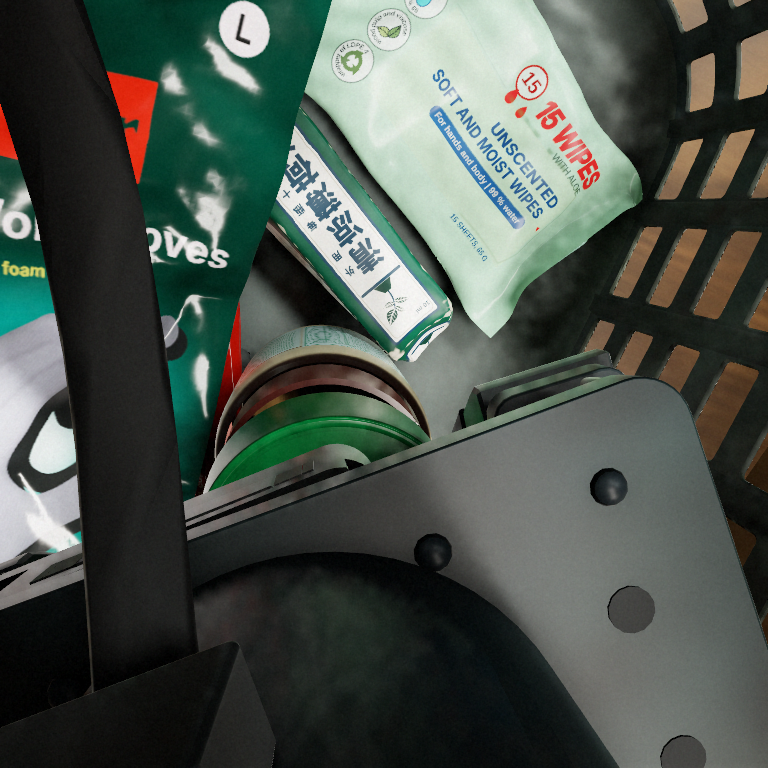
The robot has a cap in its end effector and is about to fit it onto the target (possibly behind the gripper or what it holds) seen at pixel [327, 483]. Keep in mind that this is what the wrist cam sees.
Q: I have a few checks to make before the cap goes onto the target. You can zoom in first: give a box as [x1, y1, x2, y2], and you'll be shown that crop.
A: [60, 240, 530, 710]
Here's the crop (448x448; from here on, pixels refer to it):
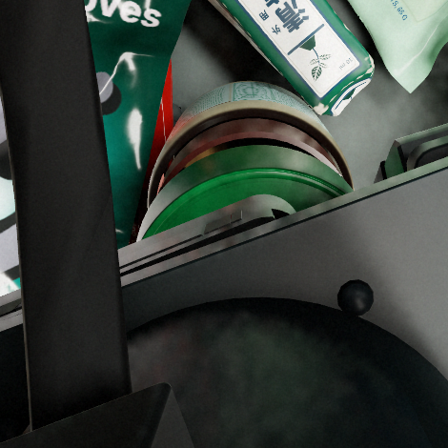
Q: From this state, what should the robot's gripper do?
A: Move the cap 6.8 mm toward the camera. Then push it straight on.
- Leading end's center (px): (257, 259)
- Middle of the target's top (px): (255, 231)
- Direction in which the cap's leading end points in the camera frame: [-0.15, -0.24, 0.96]
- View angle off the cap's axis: 25°
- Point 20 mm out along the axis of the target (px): (257, 261)
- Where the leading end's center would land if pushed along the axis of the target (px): (256, 254)
